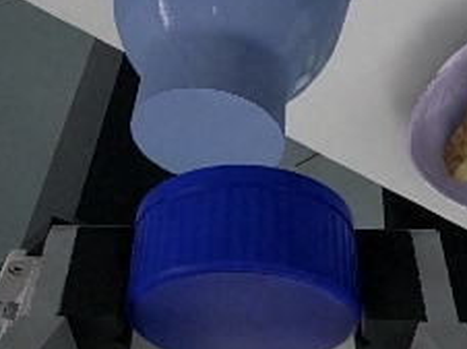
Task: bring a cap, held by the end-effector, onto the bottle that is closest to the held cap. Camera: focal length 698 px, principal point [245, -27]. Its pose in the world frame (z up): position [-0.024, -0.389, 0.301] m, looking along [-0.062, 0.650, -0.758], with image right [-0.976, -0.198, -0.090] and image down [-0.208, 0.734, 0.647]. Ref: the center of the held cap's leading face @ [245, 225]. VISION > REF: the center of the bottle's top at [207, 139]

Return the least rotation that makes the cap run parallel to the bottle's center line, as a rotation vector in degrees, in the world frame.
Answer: [-1, 3, 0]
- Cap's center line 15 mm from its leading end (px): [242, 306]

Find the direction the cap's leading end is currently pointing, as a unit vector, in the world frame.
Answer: [0.06, 0.02, -1.00]

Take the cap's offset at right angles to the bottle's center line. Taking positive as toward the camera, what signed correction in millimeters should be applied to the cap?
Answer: -9.3 mm
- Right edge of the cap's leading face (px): [352, 233]

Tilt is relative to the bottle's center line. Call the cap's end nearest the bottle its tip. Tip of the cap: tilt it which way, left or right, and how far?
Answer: 3.5° to the right

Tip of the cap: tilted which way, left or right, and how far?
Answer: 3.5° to the left
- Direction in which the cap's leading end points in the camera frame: [0.03, -0.65, 0.76]

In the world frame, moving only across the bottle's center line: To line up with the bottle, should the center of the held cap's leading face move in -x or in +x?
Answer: +x

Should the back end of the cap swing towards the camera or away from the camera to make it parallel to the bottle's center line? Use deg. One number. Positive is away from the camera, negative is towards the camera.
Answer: 0.5
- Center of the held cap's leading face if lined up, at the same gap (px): [190, 243]
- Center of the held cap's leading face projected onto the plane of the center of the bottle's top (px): [255, 119]
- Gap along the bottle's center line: 24.7 mm

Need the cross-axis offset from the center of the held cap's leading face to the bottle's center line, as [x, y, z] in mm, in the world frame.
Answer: [8.9, 10.3, 0.0]
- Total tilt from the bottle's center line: 3.6 degrees
